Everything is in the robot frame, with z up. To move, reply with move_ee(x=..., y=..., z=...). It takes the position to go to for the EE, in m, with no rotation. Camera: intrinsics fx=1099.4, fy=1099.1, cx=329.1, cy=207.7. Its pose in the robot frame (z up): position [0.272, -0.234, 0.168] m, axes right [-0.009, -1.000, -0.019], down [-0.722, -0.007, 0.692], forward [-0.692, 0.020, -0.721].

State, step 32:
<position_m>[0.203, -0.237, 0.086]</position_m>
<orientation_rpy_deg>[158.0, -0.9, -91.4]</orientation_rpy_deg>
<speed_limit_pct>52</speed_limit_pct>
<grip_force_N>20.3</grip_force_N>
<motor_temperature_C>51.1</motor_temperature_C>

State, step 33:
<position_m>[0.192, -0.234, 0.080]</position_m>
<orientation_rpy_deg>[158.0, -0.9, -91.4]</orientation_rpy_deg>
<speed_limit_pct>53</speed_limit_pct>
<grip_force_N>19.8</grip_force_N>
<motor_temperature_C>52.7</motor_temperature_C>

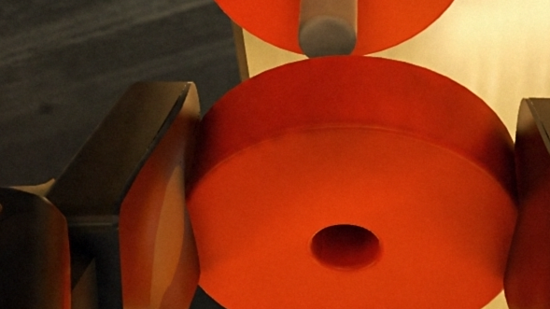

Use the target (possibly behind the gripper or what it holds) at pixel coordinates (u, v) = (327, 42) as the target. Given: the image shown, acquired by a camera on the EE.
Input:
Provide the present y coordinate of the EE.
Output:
-0.234 m
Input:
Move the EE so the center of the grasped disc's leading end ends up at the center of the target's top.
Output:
move_ee(x=0.201, y=-0.231, z=0.067)
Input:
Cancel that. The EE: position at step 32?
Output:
[0.203, -0.237, 0.086]
